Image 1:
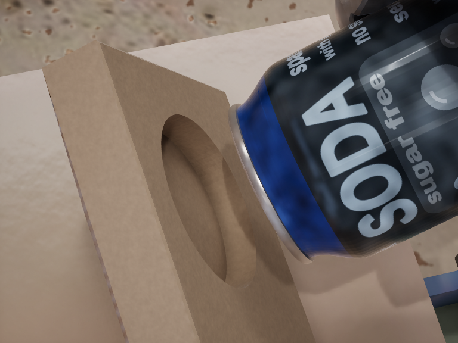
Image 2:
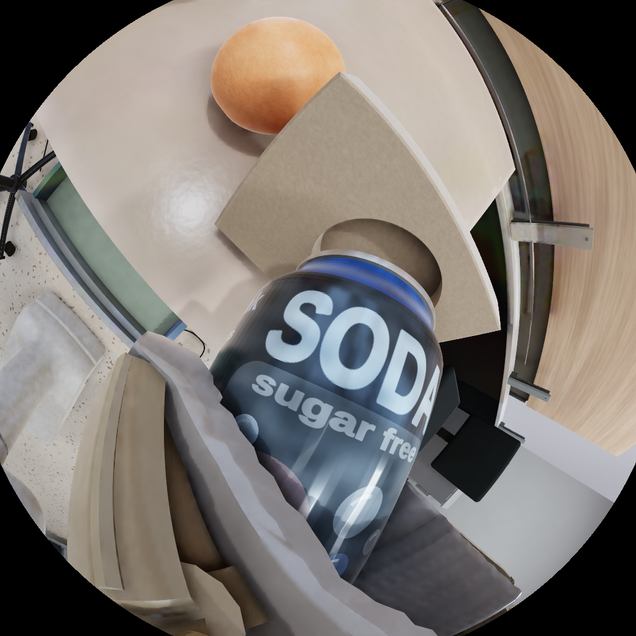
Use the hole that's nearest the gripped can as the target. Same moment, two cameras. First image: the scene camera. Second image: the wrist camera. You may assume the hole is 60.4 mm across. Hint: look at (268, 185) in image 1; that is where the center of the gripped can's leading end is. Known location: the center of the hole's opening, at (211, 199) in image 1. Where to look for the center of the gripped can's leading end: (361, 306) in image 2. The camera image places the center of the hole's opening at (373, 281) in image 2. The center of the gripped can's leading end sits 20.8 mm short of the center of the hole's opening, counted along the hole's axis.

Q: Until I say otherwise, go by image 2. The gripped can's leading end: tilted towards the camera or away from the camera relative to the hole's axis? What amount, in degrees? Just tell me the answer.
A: Towards, 8°

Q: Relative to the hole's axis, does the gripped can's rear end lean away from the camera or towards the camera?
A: Away

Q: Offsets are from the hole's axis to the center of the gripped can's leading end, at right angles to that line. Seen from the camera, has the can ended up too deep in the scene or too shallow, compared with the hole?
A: Too shallow

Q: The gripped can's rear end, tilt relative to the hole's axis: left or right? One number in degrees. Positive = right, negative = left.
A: -1

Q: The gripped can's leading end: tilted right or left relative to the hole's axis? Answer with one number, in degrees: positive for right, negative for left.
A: 1
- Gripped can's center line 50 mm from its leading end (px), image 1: (416, 113)
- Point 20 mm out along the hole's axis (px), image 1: (266, 176)
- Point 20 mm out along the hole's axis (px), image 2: (359, 313)
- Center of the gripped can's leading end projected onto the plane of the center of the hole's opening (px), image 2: (375, 272)
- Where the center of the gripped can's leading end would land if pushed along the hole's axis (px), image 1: (210, 209)

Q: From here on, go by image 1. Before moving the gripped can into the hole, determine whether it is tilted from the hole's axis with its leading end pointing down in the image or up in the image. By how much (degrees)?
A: Down, 3°

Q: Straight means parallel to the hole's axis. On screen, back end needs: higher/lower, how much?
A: Lower, 3°

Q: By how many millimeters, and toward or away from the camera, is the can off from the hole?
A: 5 mm toward the camera.

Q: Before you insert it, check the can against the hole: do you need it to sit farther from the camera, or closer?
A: Farther
